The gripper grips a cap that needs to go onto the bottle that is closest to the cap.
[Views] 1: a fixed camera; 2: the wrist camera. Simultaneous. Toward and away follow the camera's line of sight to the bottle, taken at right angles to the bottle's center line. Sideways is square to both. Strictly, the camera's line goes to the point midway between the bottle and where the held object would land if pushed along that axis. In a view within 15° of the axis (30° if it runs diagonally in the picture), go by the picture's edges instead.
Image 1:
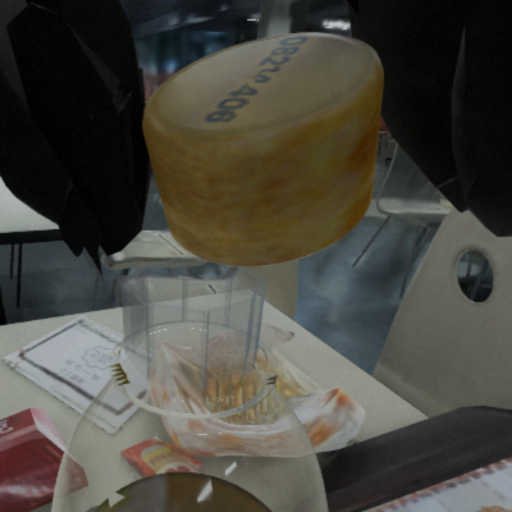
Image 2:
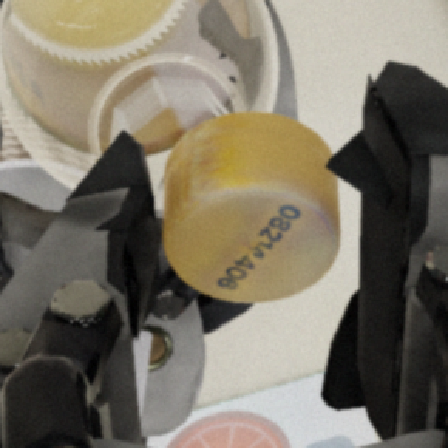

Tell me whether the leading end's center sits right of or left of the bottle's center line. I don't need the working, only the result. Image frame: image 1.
Right
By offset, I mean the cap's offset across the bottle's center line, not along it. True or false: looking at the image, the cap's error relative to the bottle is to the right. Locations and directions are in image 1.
True
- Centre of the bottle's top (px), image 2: (182, 162)
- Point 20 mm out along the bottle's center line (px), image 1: (199, 148)
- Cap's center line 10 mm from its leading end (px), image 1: (257, 136)
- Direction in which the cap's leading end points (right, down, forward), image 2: [-0.01, -0.69, 0.72]
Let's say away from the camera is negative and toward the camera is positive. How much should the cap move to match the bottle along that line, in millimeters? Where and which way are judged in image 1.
+2 mm
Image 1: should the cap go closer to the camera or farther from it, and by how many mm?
closer to the camera, 2 mm
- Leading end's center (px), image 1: (263, 201)
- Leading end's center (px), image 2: (250, 174)
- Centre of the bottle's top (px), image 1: (194, 280)
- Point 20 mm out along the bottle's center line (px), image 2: (203, 208)
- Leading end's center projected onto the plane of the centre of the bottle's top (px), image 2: (235, 147)
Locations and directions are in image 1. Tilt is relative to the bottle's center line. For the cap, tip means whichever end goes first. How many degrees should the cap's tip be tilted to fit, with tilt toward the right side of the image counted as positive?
-11°
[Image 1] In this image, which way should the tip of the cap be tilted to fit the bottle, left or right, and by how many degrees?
Left, 11 degrees
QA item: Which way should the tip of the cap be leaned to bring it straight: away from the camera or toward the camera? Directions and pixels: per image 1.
The tip should be leaned 22° toward the camera.
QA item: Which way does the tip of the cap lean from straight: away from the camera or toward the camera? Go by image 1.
The tip leans 22° away from the camera.
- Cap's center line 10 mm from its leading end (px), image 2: (251, 217)
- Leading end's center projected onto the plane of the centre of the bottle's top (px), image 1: (253, 279)
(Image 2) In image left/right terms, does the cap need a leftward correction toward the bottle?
Yes
